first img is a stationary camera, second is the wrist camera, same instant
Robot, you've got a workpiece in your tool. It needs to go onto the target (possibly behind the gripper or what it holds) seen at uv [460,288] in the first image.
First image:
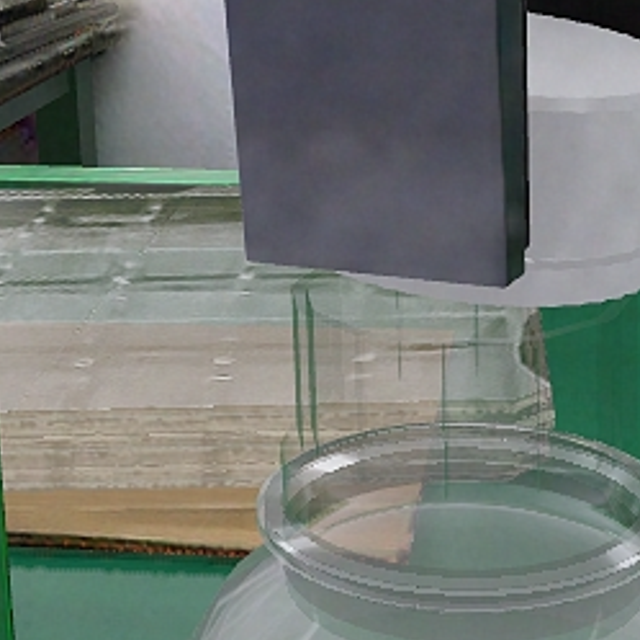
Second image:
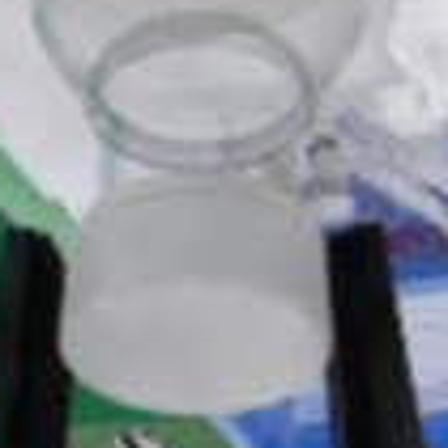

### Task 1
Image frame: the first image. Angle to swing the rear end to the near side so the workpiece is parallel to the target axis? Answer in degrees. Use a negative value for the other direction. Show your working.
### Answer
Leading end at (463,233)
10 mm back along its center line: (475,133)
If it were straight, that would be at (461,131)
The difference has a component of 1.0 px to the near side
At about 2.34 px/mm, that's 1.0 / 2.34 = 0.4 mm
Its rear end leans asin(0.4 / 10) = 2° that way, so its leading end points to the far side
=> -2
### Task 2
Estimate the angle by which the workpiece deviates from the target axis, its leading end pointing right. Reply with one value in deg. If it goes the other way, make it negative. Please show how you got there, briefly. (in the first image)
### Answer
Leading end at (463,233)
10 mm back along its center line: (475,133)
If it were straight, that would be at (461,131)
The difference has a component of 14.2 px right
At about 10.65 px/mm, that's 14.2 / 10.65 = 1.3 mm
Its rear end leans asin(1.3 / 10) = 7° that way, so its leading end points left
=> -7
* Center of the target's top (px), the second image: (201,220)
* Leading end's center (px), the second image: (197,250)
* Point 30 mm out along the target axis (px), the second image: (202,408)
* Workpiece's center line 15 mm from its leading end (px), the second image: (196,336)
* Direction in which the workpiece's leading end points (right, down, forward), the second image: [0.00, -0.74, 0.68]
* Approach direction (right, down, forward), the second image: [-0.01, -0.82, 0.57]
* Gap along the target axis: 5.4 mm
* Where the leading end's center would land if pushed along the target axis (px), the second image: (197,219)
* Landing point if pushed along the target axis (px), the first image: (463,287)
